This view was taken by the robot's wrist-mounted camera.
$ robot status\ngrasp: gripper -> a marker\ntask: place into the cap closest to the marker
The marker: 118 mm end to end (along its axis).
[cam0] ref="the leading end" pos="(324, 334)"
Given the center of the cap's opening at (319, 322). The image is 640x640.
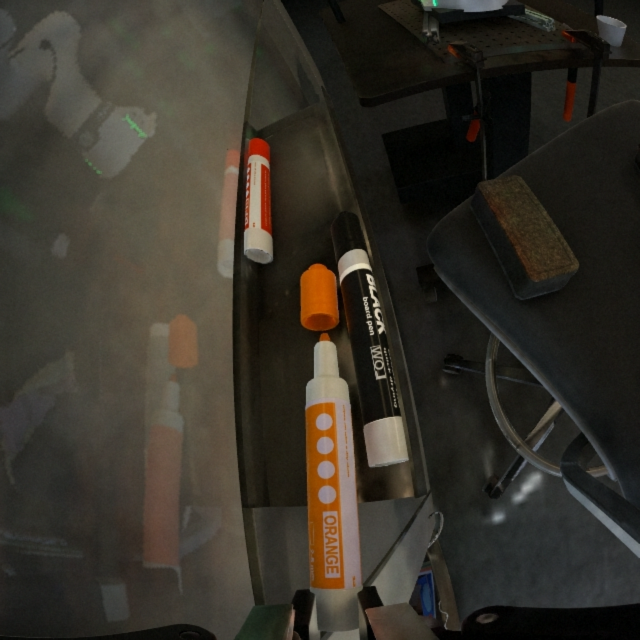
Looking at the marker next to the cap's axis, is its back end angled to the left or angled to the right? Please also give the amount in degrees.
0 degrees

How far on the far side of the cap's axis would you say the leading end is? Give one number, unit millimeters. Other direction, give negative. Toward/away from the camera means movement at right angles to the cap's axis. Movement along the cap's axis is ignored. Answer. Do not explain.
-5.0

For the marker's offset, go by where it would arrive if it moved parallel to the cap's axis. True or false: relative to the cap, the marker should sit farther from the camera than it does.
True

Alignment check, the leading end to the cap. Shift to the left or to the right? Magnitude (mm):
Left, 1.9 mm

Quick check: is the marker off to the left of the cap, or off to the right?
It's off to the right.

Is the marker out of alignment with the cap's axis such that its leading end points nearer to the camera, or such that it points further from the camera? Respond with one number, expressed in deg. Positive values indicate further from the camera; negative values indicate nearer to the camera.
10

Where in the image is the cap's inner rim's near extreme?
(319, 315)

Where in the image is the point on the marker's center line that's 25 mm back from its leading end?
(326, 384)

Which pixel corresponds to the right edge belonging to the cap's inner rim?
(335, 322)

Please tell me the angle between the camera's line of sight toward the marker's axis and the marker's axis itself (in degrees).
54 degrees

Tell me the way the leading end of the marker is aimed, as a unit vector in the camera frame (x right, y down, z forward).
[-0.02, -0.78, 0.62]

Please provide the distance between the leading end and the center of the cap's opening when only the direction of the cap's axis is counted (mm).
8.4 mm

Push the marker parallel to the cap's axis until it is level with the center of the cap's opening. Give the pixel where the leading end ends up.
(323, 317)
